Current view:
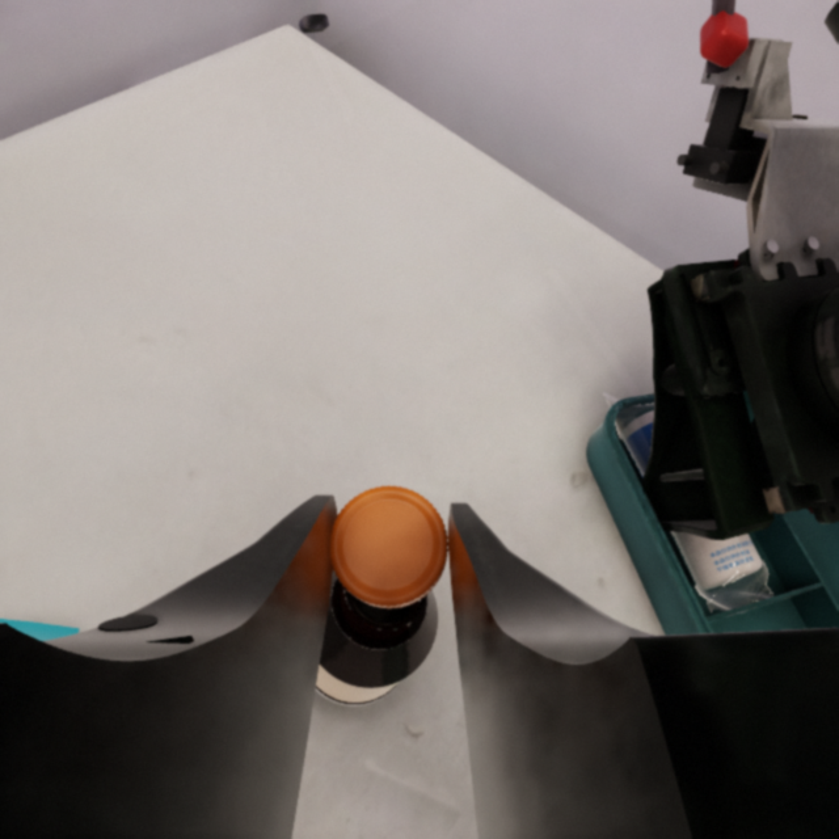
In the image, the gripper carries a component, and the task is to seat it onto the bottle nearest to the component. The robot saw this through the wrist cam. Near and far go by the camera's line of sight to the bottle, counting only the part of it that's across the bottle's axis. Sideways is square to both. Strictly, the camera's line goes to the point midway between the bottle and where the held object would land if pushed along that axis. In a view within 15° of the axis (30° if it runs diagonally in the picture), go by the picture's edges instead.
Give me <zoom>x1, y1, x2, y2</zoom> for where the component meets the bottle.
<zoom>290, 470, 490, 670</zoom>
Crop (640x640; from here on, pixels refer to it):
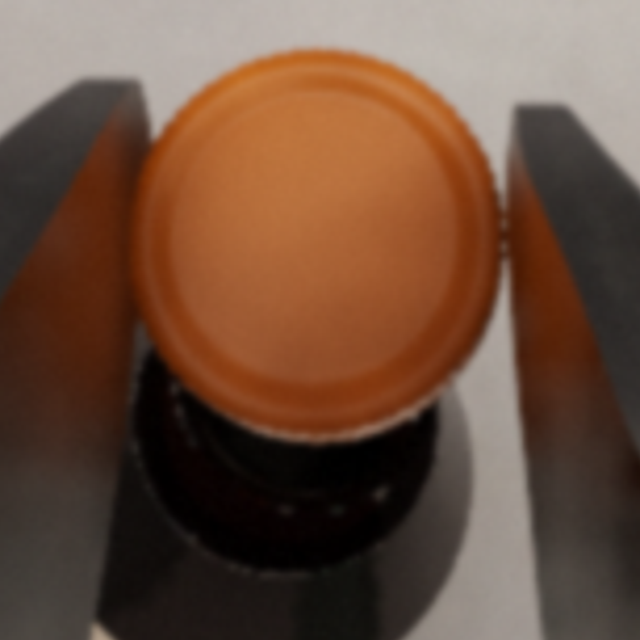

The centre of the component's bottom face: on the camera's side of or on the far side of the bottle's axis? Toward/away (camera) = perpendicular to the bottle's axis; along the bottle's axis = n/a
far side

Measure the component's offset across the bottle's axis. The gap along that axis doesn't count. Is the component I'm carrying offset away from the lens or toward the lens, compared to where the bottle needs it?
It's offset away from the lens.

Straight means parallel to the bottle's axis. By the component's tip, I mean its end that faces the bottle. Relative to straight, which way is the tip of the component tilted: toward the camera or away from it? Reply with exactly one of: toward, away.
away

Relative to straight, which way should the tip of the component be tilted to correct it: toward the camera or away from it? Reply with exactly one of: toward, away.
toward

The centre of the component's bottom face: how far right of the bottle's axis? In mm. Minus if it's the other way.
-3.3

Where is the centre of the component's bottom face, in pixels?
(323, 255)

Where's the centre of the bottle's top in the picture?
(310, 369)

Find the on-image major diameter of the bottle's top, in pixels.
274 px

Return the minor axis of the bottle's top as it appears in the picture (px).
264 px

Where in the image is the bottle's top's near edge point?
(249, 494)

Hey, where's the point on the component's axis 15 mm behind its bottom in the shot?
(315, 237)

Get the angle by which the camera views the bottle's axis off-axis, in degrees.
17 degrees

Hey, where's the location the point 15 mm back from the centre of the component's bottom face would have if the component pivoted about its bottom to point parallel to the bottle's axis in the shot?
(352, 191)

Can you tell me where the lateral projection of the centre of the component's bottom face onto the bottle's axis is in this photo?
(343, 307)

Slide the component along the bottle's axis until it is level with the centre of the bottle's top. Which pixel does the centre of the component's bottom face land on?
(292, 321)
